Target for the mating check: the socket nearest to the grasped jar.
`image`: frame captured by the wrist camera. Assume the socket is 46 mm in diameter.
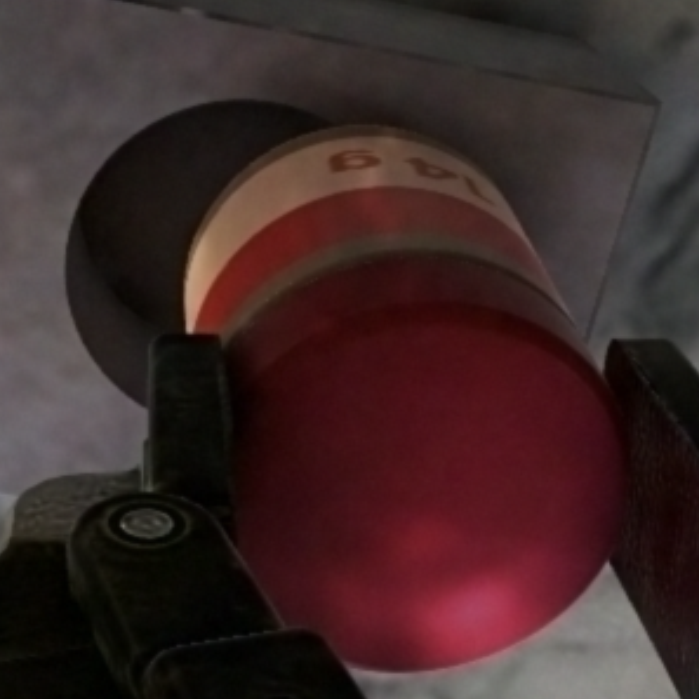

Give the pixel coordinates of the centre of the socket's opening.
(240, 273)
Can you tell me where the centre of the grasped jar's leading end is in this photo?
(352, 280)
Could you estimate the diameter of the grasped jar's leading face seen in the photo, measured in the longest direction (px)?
333
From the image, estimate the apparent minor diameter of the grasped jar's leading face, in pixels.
298
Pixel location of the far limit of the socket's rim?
(276, 429)
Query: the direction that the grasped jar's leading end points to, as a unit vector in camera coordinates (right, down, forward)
[-0.04, -0.46, 0.89]
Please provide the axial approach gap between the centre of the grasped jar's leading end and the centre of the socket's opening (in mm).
2.9
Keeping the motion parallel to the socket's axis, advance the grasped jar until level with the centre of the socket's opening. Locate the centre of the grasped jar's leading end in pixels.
(350, 272)
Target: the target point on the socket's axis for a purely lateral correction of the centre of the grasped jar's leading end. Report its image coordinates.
(241, 280)
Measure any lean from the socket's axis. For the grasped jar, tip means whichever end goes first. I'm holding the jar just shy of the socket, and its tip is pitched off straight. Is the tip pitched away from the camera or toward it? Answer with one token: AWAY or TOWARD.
TOWARD
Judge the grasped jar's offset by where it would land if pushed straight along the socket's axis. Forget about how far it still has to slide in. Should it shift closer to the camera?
Yes
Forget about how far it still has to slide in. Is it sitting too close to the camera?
No
